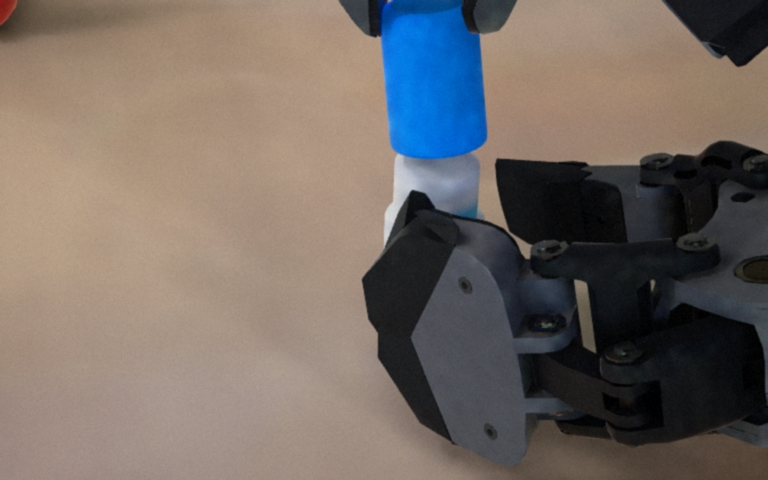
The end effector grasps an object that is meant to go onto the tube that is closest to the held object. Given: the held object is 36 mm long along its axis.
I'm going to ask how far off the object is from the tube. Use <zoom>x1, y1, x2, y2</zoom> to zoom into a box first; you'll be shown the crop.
<zoom>320, 0, 570, 250</zoom>
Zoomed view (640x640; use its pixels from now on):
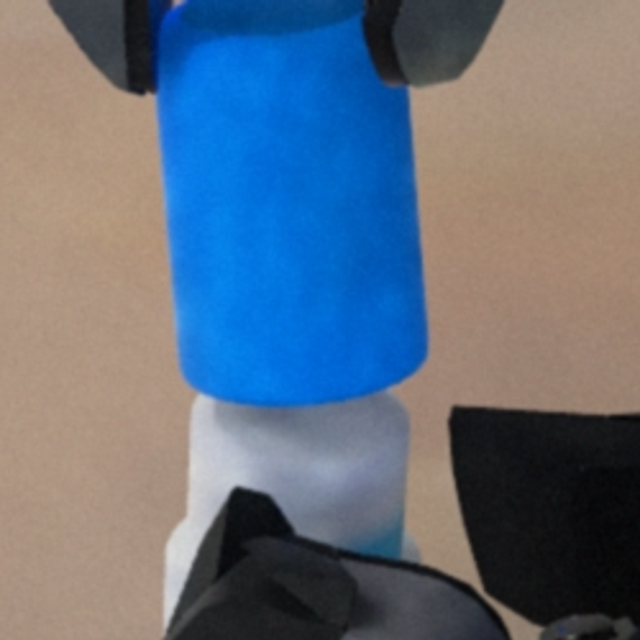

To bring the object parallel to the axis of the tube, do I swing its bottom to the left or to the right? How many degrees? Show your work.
Bottom at (304, 359)
30 mm back along its center line: (279, 67)
If it were straight, that would be at (317, 86)
The difference has a component of 39.0 px to the left
At about 10.53 px/mm, that's 39.0 / 10.53 = 3.7 mm
Its back end leans asin(3.7 / 30) = 7° that way, so its bottom points to the right
Final answer: left, 7°

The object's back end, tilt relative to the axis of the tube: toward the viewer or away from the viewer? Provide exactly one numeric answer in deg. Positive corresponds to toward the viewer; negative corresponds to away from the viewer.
-9
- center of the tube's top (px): (301, 410)
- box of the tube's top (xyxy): [190, 353, 411, 469]
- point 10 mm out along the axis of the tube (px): (305, 322)
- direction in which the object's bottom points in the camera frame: [0.09, 0.90, 0.42]
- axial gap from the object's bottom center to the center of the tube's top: 6.0 mm
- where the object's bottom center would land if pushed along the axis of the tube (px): (301, 411)
